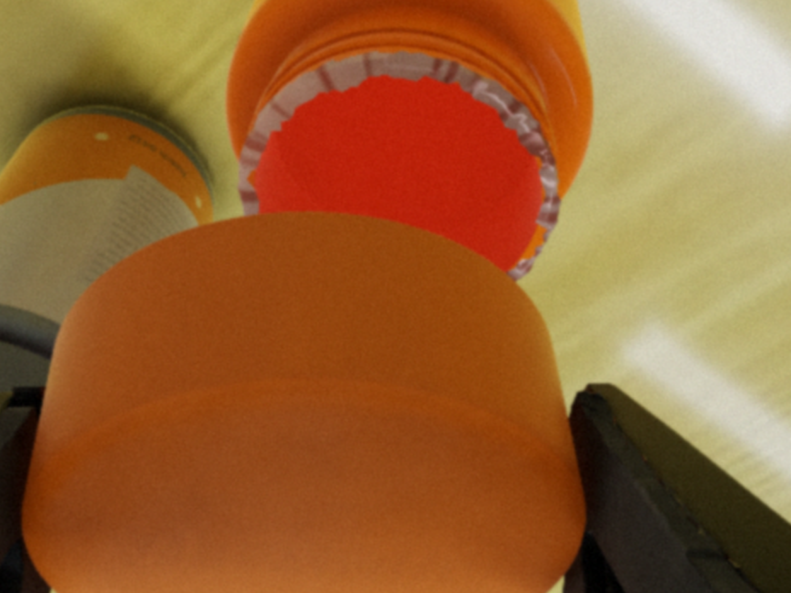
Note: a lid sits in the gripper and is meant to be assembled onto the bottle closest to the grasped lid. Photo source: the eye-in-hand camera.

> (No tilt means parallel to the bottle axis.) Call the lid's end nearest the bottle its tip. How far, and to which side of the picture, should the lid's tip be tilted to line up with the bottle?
9° to the right
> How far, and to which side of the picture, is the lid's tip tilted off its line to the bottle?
9° to the left
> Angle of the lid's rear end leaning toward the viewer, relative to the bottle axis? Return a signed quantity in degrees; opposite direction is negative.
-7
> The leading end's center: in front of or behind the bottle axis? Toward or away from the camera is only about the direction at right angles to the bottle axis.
behind
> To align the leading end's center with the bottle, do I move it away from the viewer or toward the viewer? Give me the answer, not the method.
toward
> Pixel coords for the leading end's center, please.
[304, 387]
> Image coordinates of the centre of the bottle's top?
[396, 201]
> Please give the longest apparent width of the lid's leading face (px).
501 px
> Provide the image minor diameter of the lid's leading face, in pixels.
305 px
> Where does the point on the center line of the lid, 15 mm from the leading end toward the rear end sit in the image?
[305, 521]
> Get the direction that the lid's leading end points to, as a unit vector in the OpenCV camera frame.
[-0.02, -0.69, 0.72]
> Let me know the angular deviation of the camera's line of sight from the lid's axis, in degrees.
53°
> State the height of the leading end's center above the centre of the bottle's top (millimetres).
32.0 mm
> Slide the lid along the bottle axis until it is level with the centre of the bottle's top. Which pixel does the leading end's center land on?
[339, 207]
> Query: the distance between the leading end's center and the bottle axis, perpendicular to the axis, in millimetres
7.3 mm
